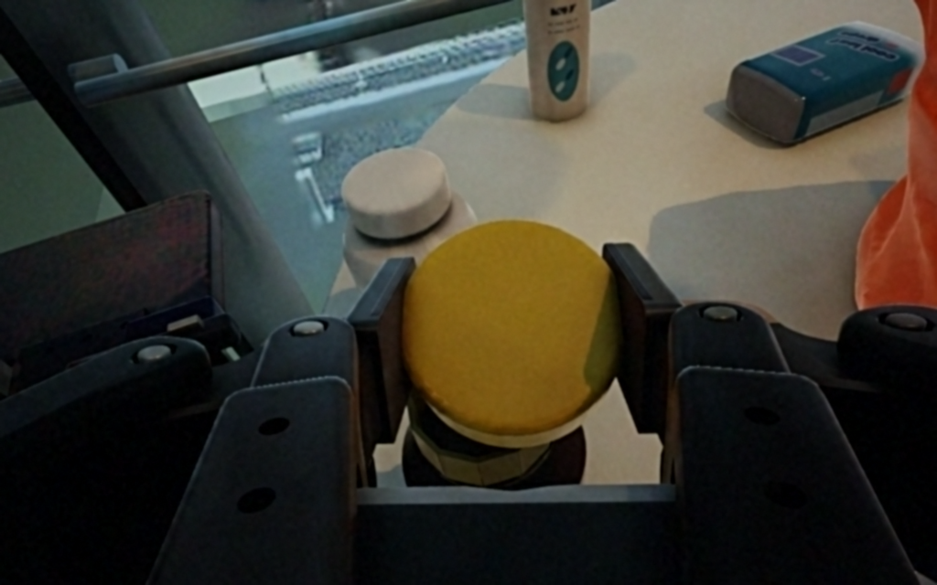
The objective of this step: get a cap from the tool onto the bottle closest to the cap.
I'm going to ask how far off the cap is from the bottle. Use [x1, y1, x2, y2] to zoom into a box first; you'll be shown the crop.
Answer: [290, 165, 710, 585]
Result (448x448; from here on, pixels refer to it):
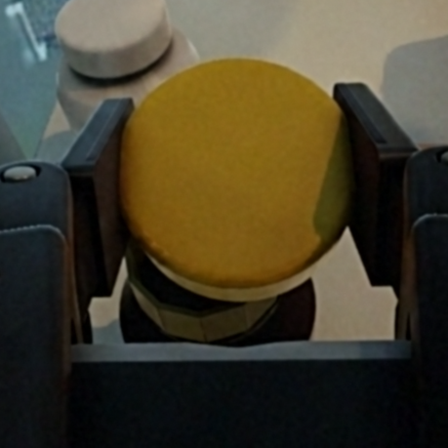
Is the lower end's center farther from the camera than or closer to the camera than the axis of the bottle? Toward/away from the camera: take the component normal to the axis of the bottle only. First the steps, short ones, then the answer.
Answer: Lower end at (237, 191), bottle at (200, 240)
Gap along the axis ≈ 21.6 mm
Pushed straight on, it lands at (245, 249)
Its miss has a component of 16.9 px closer to the camera
Scale that way ≈ 3.89 px/mm
Offset = 16.9 / 3.89 = 4.3 mm
Answer: Closer
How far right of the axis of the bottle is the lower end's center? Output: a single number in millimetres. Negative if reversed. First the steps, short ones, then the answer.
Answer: Lower end at (237, 191), bottle at (200, 240)
Gap along the axis ≈ 21.6 mm
Pushed straight on, it lands at (245, 249)
Its miss has a component of 42.1 px right
Scale that way ≈ 4.48 px/mm
Offset = 42.1 / 4.48 = 9.4 mm
Answer: 9.4
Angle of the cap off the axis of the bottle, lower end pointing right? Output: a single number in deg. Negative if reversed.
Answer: 0
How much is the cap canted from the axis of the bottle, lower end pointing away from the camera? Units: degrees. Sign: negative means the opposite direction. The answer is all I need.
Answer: 18
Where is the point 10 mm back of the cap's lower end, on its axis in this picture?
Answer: (235, 173)
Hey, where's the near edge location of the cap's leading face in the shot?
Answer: (260, 300)
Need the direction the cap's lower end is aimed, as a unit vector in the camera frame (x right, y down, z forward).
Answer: [0.09, 0.41, 0.91]
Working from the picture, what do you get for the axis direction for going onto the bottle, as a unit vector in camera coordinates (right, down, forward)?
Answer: [0.14, 0.66, 0.74]
